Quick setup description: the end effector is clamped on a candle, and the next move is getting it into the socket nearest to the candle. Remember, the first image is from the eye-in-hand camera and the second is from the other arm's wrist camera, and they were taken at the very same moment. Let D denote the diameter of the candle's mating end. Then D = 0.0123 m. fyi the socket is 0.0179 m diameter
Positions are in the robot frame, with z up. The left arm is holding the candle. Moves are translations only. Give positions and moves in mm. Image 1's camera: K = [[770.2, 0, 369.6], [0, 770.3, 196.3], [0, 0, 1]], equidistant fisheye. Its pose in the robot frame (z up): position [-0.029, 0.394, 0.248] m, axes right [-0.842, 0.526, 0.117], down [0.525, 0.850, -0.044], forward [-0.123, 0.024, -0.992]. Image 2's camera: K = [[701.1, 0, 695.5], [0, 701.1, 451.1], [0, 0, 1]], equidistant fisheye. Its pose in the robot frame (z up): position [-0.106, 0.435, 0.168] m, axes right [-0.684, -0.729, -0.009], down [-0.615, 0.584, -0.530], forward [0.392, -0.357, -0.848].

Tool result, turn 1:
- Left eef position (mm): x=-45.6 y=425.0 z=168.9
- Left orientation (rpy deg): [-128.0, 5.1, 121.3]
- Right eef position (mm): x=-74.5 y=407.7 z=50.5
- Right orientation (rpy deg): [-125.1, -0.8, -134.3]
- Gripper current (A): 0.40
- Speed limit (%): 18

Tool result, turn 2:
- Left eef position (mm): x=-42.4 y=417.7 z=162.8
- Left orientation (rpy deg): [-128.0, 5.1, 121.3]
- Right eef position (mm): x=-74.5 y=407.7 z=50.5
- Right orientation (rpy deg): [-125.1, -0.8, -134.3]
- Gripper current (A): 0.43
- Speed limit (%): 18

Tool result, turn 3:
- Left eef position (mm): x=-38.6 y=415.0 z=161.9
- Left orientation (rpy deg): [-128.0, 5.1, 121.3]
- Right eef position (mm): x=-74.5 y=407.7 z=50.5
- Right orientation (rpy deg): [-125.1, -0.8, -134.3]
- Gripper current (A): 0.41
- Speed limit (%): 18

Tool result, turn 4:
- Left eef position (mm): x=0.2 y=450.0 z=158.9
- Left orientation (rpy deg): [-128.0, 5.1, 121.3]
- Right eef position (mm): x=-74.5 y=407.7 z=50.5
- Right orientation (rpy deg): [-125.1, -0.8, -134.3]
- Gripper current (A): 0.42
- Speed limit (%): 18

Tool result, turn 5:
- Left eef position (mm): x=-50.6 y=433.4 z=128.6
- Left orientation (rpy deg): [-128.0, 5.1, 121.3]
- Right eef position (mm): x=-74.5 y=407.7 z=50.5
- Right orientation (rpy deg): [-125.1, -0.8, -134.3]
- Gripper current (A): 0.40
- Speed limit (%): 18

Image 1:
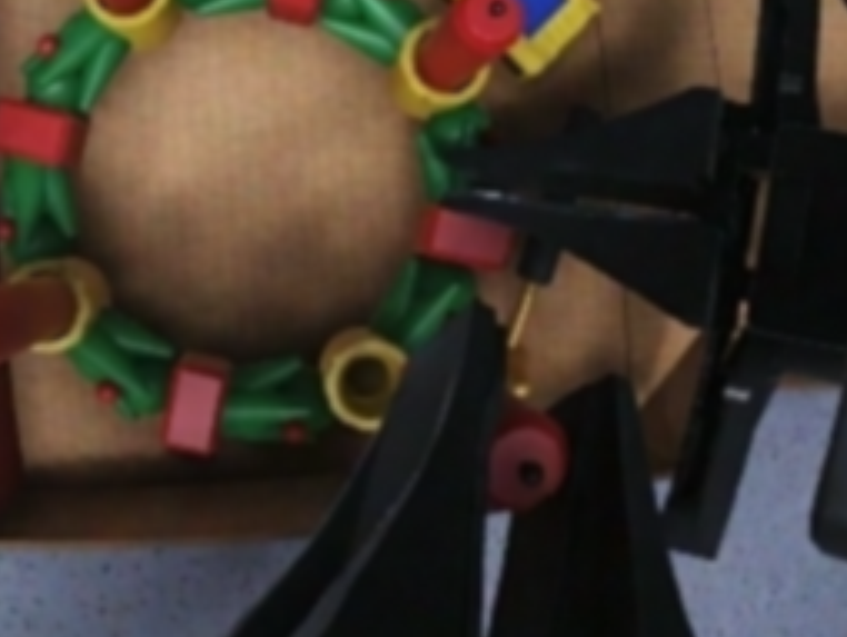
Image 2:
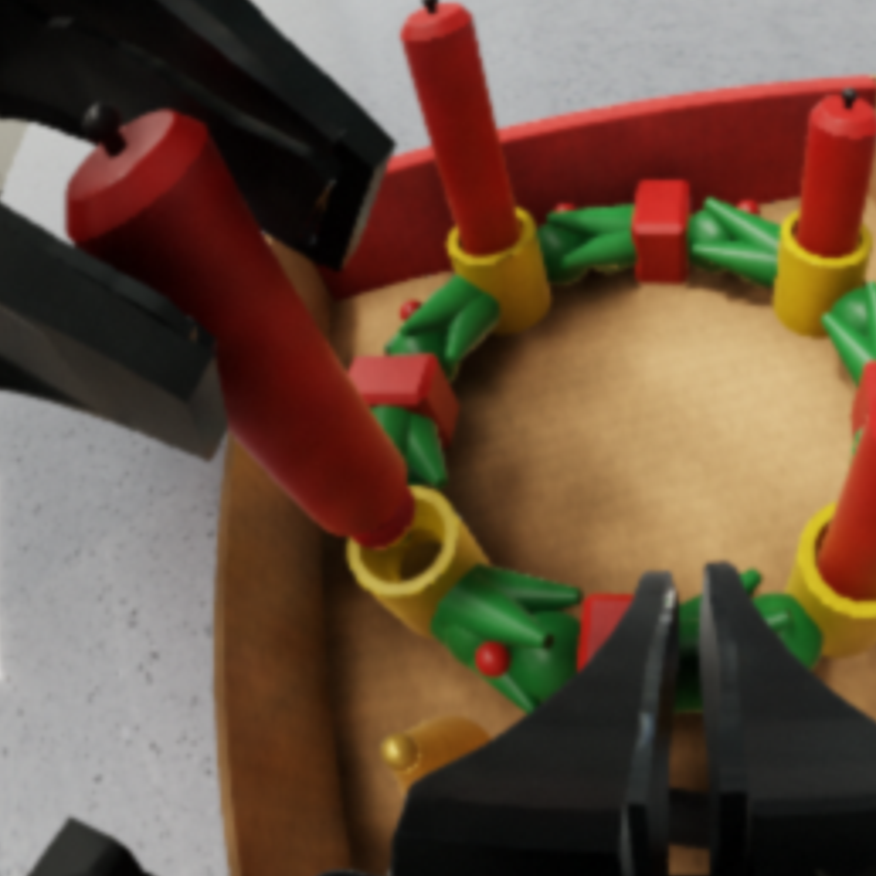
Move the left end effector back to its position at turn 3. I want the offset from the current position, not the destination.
x=12.0 y=-18.4 z=33.3

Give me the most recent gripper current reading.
0.40 A

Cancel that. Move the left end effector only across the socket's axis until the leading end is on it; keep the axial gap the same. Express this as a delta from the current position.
x=11.4 y=1.0 z=0.0
